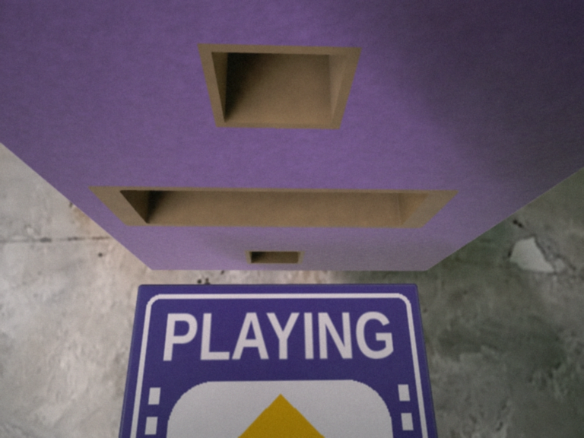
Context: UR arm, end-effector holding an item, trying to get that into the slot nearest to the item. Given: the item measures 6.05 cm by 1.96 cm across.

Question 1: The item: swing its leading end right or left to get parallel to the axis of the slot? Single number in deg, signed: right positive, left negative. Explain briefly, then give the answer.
Leading end at [279, 295]
30 mm back along its center line: [279, 436]
If it were straight, that would be at [278, 435]
The difference has a component of 1.0 px right
At about 4.75 px/mm, that's 1.0 / 4.75 = 0.2 mm
Its back end leans asin(0.2 / 30) = 0° that way
Answer: 0
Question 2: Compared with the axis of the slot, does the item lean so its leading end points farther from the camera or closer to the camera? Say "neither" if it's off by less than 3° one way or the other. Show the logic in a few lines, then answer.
Leading end at [279, 295]
30 mm back along its center line: [279, 436]
If it were straight, that would be at [278, 435]
The difference has a component of 2.4 px closer to the camera
At about 0.64 px/mm, that's 2.4 / 0.64 = 3.8 mm
Its back end leans asin(3.8 / 30) = 7° that way, so its leading end points farther from the camera
Answer: Farther
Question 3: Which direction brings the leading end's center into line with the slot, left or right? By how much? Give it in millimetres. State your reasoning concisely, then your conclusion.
Leading end at [279, 295], slot at [276, 209]
Gap along the axis ≈ 17.4 mm
Pushed straight in, it lands at [279, 224]
Its miss has a component of 3.4 px right
Scale that way ≈ 4.25 px/mm
Offset = 3.4 / 4.25 = 0.8 mm
Answer: 0.8 mm left
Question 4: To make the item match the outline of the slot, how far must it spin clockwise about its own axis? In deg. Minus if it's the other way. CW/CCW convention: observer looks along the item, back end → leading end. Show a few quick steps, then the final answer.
Across its leading end, its midline runs from [148, 296] to [406, 294]
Matched to the slot, that would run from [148, 295] to [406, 294]
So it's rolled about 0°
Answer: 0
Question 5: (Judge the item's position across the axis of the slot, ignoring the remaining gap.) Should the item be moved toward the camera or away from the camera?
toward the camera
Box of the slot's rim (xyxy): [118, 189, 430, 225]
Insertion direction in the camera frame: [0.00, -0.95, 0.31]
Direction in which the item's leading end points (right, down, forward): [-0.02, -0.90, 0.43]
